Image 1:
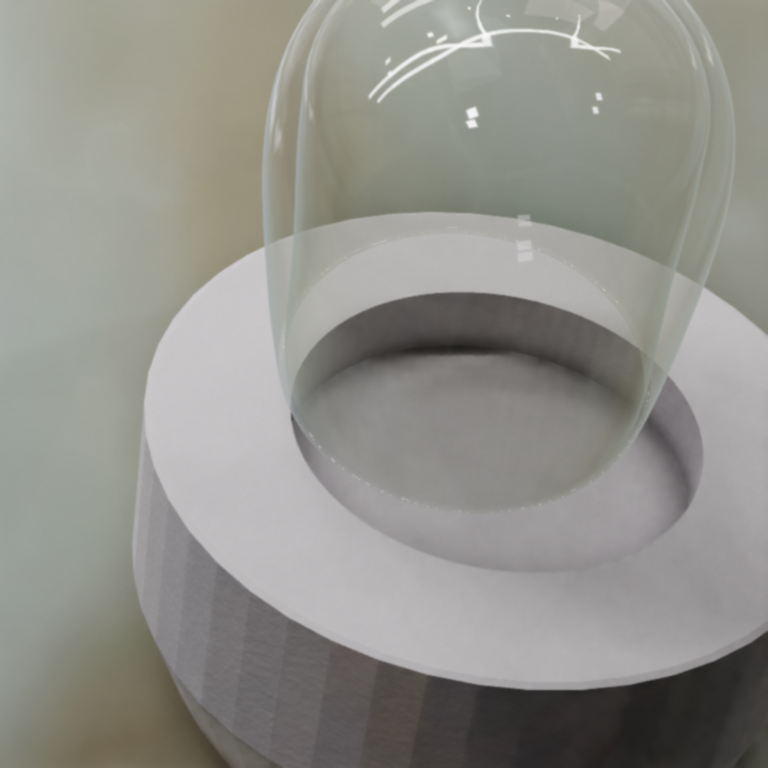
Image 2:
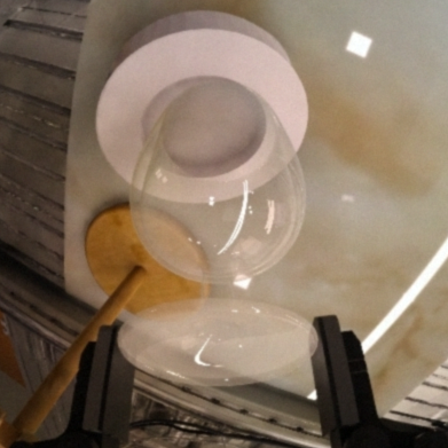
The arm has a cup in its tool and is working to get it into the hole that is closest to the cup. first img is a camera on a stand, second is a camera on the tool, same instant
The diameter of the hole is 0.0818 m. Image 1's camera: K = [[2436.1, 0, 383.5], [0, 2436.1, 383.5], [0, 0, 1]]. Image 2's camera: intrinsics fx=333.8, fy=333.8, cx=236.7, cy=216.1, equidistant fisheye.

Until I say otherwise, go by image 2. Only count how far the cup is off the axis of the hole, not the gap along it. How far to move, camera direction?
2.6 mm away from the camera.
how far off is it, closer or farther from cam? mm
closer, 2.6 mm
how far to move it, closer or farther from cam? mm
farther, 2.6 mm
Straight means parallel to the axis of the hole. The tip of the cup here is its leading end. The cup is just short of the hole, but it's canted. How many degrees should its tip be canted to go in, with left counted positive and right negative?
+5°
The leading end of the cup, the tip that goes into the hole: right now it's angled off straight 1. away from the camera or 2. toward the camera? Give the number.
1
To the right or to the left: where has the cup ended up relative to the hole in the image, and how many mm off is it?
To the right, 9.2 mm
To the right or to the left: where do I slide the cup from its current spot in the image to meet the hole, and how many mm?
To the left, 9.2 mm
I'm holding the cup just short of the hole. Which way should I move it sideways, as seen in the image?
Left.
